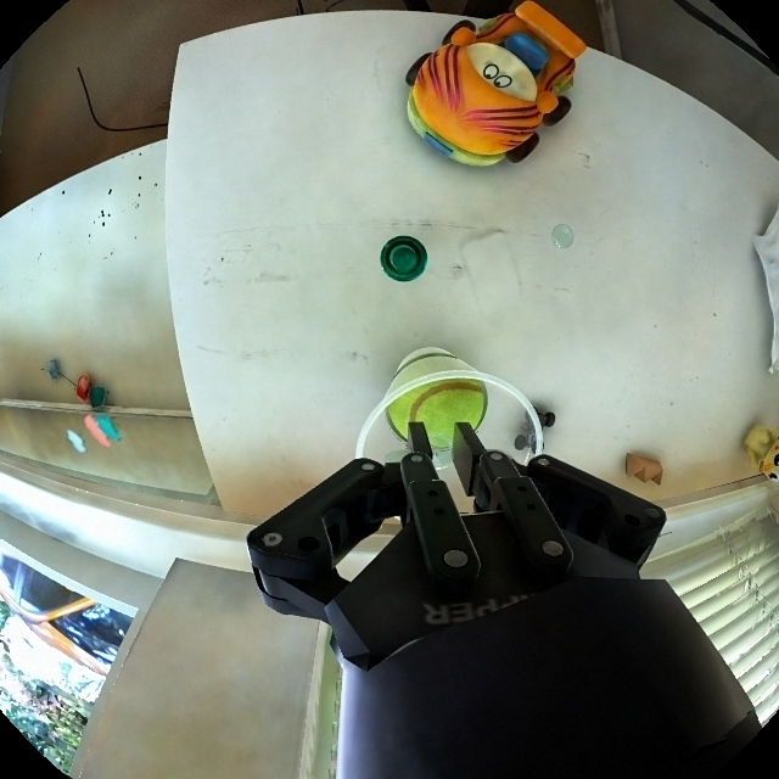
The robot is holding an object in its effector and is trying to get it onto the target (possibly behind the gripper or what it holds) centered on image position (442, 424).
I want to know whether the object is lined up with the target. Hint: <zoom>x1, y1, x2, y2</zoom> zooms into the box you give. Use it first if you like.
<zoom>360, 370, 490, 500</zoom>
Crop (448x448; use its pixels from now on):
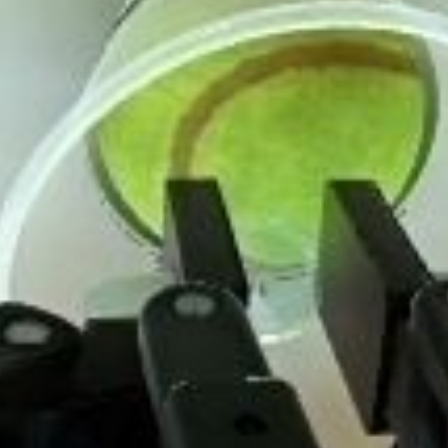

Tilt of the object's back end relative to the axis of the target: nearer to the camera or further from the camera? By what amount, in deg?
5° nearer

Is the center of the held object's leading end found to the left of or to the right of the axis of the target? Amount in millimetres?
7 mm left

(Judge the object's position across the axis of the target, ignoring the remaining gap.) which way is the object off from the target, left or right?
left
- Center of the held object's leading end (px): x=259, y=272
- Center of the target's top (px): x=282, y=186
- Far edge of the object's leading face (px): x=273, y=326
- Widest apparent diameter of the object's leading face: 132 px
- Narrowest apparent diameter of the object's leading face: 113 px
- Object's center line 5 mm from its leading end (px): x=264, y=289
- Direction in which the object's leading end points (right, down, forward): [-0.03, -0.33, 0.94]
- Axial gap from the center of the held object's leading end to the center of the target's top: 28 mm
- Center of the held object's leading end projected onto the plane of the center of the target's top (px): x=240, y=181
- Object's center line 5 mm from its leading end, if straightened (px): x=263, y=291
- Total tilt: 5°
